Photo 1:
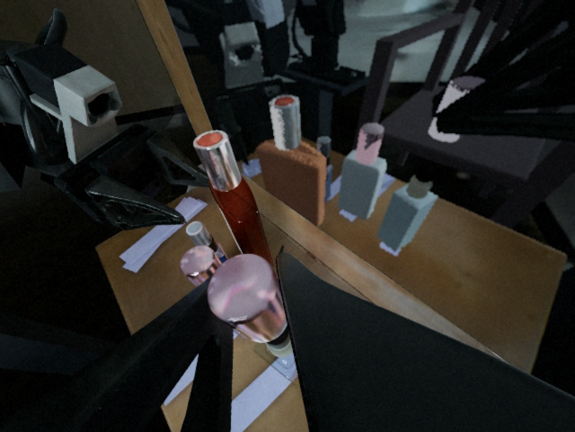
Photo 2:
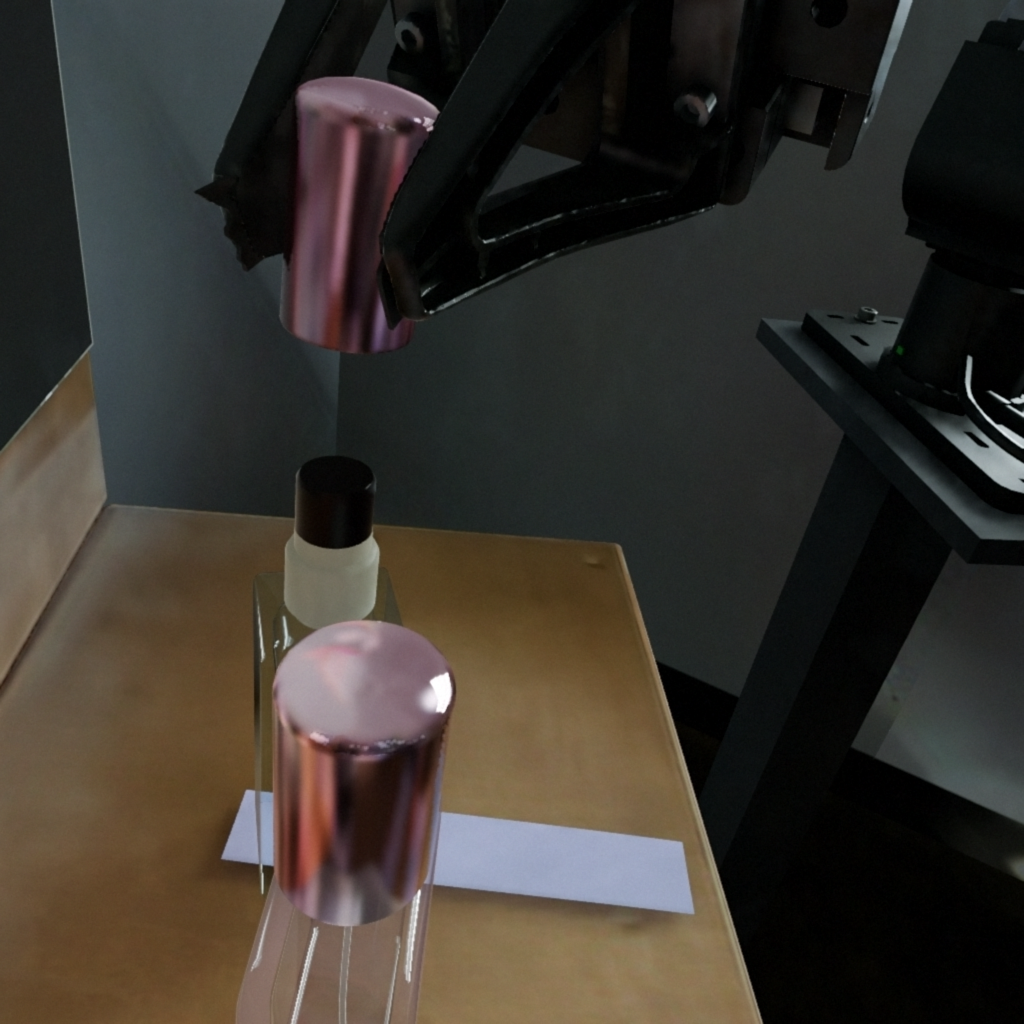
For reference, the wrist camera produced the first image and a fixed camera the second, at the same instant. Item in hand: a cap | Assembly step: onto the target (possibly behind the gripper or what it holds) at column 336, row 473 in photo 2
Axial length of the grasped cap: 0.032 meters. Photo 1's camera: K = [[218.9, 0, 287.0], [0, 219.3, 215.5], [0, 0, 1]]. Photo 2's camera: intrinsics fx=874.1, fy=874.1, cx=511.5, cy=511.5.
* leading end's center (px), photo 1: (264, 313)
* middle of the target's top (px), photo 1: (275, 329)
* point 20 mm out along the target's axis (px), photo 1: (268, 317)
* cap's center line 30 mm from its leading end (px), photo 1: (240, 284)
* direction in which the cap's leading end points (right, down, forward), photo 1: [0.13, 0.61, 0.78]
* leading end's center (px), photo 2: (347, 325)
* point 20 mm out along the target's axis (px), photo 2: (342, 357)
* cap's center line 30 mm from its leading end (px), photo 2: (371, 101)
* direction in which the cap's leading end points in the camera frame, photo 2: [-0.20, 0.82, 0.53]
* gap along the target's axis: 25 mm
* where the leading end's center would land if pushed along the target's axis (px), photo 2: (340, 476)
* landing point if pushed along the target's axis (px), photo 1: (273, 329)
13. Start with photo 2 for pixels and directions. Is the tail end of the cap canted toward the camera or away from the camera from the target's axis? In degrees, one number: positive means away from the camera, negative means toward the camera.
0
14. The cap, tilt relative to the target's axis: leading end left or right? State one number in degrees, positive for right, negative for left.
-3
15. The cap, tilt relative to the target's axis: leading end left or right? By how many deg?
left, 3 degrees
